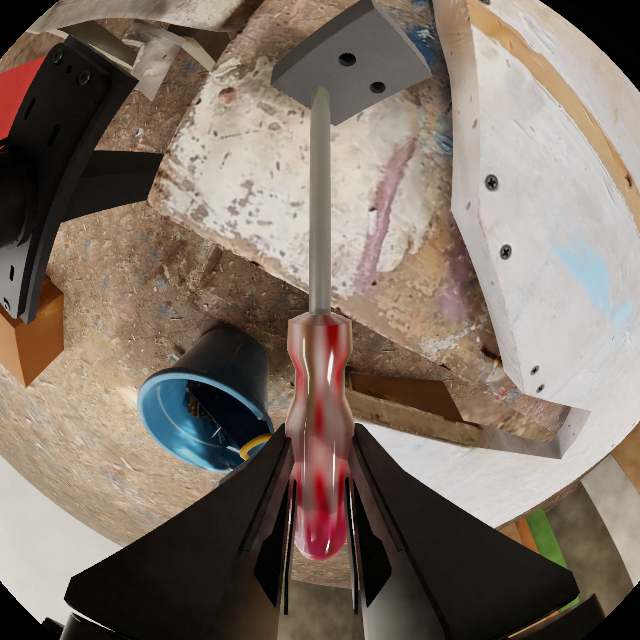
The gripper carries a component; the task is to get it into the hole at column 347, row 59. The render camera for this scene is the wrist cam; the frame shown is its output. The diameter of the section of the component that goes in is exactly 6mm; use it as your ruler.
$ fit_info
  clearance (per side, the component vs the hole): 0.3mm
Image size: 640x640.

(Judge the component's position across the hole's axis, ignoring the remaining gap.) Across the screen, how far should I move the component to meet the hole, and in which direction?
9.6 mm to the right

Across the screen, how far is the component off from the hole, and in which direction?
9.6 mm to the left

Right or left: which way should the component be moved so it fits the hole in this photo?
right

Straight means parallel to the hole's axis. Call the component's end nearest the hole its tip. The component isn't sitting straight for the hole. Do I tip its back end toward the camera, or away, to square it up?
Toward

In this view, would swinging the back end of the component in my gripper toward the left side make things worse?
Yes

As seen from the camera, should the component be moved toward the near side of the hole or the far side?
far

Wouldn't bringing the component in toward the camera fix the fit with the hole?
No
